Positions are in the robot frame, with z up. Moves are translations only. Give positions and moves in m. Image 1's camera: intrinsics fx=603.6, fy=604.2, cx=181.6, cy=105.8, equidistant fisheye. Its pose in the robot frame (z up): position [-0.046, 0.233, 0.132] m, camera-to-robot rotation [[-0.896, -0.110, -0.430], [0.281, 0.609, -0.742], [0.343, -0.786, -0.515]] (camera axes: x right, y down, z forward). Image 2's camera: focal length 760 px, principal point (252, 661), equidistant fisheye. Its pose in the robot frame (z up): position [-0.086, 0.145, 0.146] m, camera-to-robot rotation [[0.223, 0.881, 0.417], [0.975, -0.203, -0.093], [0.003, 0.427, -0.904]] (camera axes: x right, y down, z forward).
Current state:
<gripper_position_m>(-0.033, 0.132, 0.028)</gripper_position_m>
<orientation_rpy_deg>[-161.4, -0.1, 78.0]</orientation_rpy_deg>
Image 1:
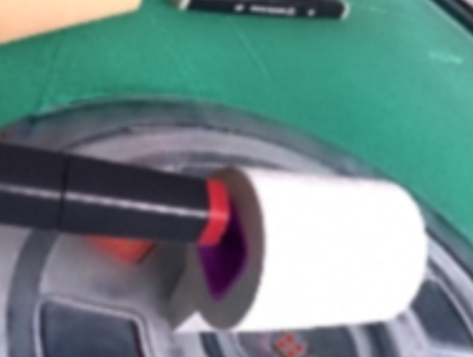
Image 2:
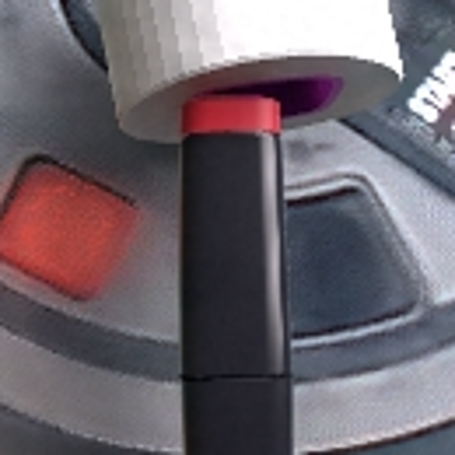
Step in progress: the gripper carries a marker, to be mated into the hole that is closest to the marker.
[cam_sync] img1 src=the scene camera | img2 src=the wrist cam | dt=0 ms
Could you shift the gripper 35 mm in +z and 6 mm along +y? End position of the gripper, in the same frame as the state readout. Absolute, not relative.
(-0.033, 0.138, 0.063)
